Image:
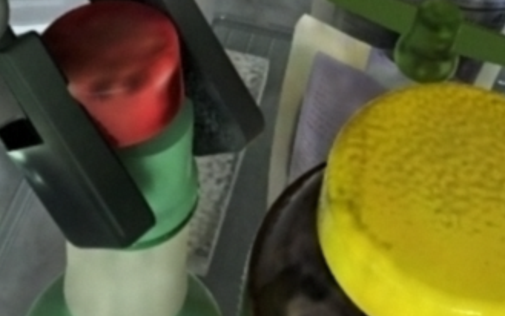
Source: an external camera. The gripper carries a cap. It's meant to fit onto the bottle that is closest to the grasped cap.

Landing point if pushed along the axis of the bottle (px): [116, 110]
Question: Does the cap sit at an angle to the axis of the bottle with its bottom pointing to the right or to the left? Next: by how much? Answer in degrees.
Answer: Right, 8 degrees
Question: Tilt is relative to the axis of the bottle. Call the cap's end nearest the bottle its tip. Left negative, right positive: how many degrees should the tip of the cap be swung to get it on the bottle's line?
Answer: -8°
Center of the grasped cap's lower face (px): [116, 99]
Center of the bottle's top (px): [131, 109]
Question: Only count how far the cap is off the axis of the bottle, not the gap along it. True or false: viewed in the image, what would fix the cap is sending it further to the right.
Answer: True
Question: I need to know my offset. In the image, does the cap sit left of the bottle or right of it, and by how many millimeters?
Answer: Left of it, 2.6 mm
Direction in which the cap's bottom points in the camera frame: [0.01, 0.78, 0.63]
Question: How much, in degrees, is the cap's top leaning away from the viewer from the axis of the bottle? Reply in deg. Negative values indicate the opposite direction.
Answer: +7
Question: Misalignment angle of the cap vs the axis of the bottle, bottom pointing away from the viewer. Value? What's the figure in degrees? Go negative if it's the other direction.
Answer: -7
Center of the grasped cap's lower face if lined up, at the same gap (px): [131, 98]
